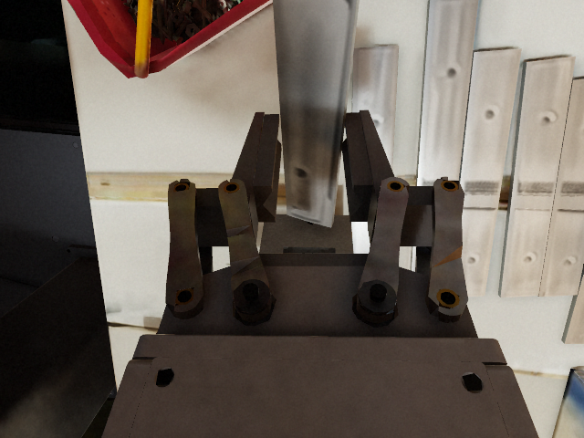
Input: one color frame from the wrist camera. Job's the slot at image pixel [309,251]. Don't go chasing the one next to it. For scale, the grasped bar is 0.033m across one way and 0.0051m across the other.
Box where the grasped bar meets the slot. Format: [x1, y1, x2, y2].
[160, 20, 450, 310]
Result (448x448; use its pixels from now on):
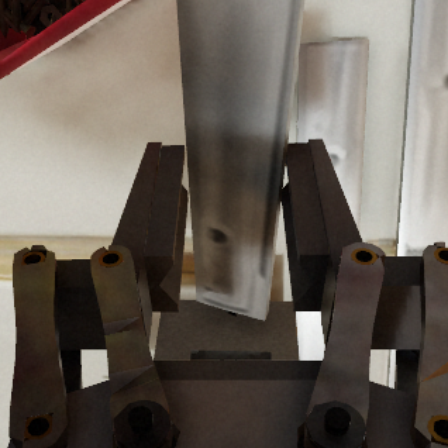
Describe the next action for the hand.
Tilt the grasped bar's back end 9° away from the camera, pivoting on its leading end. Turn it 17° counterclockwise, as seen from its back end. Shift the grasped bar 18.9 mm towards the camera. Then push it straight in.
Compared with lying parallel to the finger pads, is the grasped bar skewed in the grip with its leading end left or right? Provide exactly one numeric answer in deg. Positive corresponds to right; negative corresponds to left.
-1
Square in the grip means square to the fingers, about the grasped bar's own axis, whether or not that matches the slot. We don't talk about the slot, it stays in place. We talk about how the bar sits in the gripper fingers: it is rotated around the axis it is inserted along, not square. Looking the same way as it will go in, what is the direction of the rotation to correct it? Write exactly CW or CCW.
CCW
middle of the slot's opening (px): [230, 357]
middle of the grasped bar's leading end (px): [231, 306]
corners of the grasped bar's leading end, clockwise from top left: [199, 293], [268, 312], [264, 321], [195, 301]
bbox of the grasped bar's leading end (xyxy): [195, 293, 268, 321]
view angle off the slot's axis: 39°
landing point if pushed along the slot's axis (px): [231, 326]
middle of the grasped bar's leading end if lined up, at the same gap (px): [230, 338]
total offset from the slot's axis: 18.9 mm
